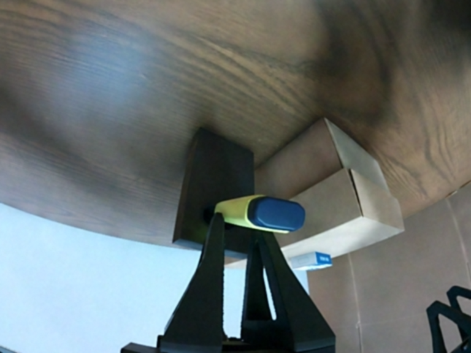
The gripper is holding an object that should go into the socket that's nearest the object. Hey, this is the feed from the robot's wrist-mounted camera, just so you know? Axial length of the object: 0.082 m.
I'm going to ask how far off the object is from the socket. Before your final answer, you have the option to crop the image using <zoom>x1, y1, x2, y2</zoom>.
<zoom>190, 100, 360, 270</zoom>
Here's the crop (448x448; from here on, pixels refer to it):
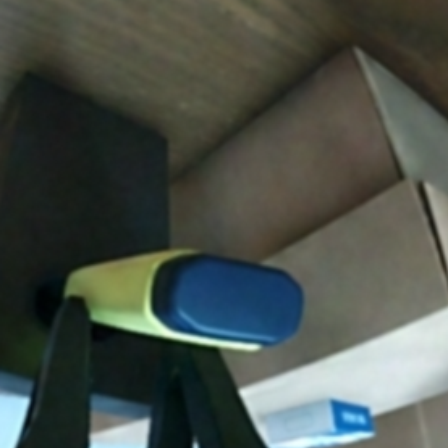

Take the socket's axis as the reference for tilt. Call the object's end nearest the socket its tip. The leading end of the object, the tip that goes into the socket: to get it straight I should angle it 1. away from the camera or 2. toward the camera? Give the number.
2

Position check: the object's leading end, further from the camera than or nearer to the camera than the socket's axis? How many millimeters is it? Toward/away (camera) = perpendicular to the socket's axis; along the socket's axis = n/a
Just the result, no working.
further, 3 mm

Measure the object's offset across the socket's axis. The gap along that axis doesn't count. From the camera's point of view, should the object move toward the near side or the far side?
Toward the near side.

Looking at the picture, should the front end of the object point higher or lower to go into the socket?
lower

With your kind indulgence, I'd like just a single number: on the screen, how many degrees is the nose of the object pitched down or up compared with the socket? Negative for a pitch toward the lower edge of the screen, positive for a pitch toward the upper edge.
+6°
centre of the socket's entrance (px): [77, 310]
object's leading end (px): [109, 296]
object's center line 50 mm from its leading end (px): [166, 299]
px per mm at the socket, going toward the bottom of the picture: 3.6
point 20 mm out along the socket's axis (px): [118, 285]
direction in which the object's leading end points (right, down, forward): [-0.23, 0.15, 0.96]
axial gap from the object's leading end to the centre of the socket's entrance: 11 mm
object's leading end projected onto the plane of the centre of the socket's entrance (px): [88, 309]
